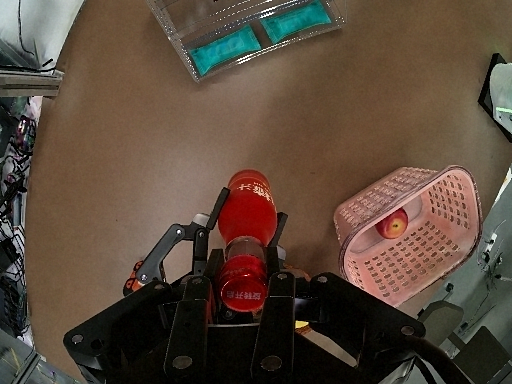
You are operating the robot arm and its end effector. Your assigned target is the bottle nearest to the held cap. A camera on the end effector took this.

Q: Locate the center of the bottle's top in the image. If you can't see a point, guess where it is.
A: x=245, y=270
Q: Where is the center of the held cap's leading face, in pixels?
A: x=244, y=274
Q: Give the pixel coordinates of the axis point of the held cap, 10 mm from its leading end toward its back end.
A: x=244, y=284
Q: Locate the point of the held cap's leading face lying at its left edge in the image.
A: x=220, y=273
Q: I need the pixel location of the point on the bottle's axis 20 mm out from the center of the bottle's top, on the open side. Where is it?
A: x=244, y=290
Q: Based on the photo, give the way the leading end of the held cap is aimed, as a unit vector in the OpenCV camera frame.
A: [-0.01, -0.29, 0.96]
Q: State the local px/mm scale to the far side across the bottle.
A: 1.3
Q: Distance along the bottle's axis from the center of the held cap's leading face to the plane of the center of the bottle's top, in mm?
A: 7.2 mm
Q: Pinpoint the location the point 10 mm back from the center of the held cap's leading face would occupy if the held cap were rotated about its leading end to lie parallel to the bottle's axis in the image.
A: x=244, y=284
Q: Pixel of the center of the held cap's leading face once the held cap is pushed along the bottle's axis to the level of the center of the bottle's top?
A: x=244, y=267
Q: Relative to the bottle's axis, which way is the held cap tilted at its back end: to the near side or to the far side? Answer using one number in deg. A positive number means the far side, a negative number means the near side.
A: 0
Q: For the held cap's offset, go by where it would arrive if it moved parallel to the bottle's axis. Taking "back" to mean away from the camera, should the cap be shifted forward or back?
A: back
